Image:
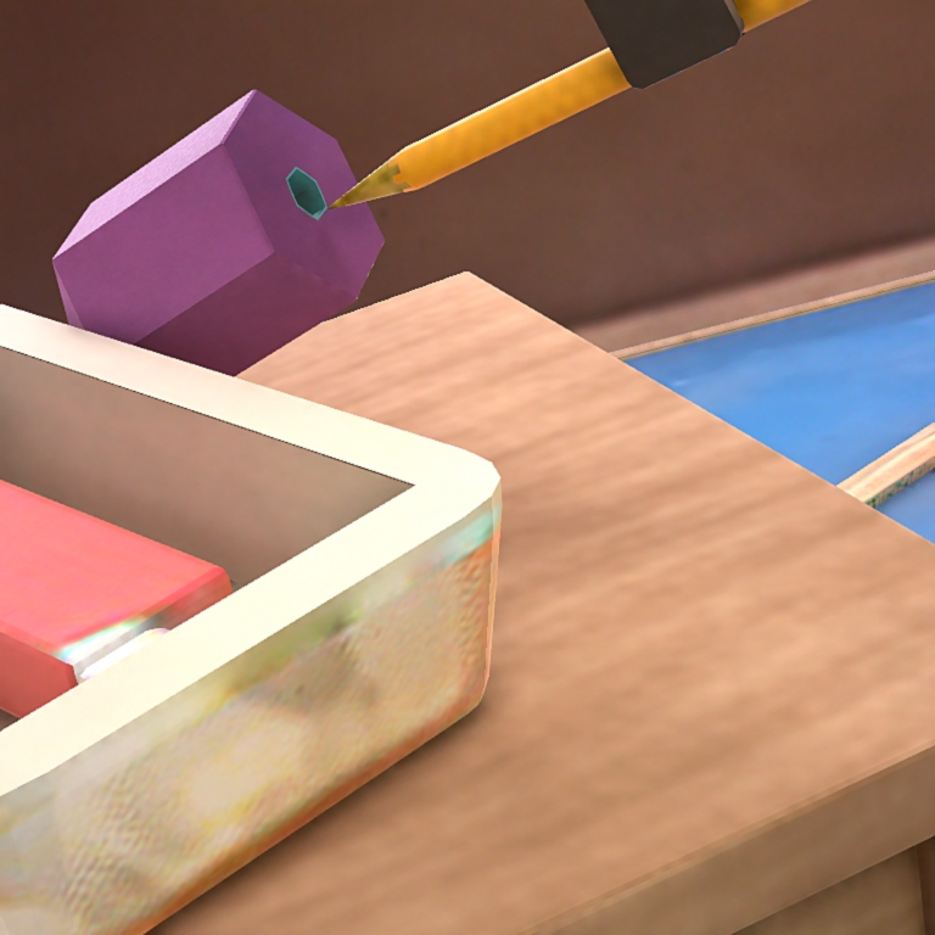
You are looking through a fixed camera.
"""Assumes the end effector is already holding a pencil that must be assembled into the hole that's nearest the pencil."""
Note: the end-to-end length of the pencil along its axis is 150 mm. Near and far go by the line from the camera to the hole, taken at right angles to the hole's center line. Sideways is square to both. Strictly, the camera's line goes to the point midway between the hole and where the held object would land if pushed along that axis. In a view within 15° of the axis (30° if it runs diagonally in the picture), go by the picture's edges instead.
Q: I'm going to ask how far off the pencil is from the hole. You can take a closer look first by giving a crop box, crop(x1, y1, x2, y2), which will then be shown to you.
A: crop(260, 90, 510, 340)
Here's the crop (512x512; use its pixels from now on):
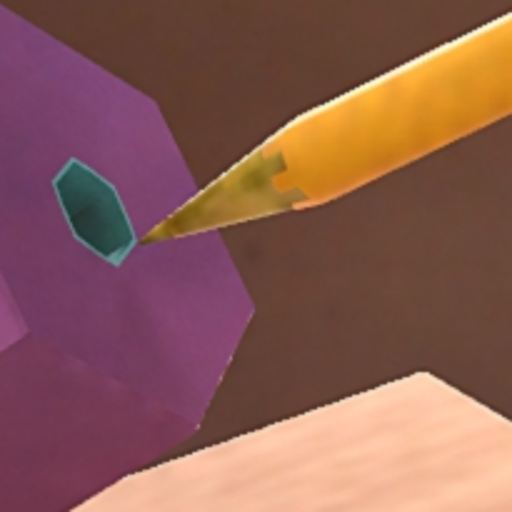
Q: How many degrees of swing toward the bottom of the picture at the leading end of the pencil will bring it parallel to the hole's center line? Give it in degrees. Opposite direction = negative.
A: +7
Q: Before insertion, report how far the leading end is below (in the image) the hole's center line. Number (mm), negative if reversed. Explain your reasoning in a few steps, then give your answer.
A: Leading end at (140, 243), hole at (94, 211)
Gap along the axis ≈ 2.7 mm
Pushed straight in, it lands at (118, 257)
Its miss has a component of 51.0 px toward the bottom of the picture
Scale that way ≈ 10.78 px/mm
Offset = 51.0 / 10.78 = 4.7 mm
Answer: +4.7
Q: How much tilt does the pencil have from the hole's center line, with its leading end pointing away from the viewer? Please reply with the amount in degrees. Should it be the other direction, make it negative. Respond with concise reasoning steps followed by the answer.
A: If it were straight, the pencil would be seen about 61° from end-on
It's seen about 66° from end-on
Its rear end leans 66 - 61 = 5° away from the viewer, so its leading end points toward the viewer
Answer: -5
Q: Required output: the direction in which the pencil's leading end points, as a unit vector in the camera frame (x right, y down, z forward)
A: [-0.85, 0.36, 0.39]
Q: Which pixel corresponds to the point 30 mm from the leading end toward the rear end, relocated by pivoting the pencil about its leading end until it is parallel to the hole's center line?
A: (382, 85)
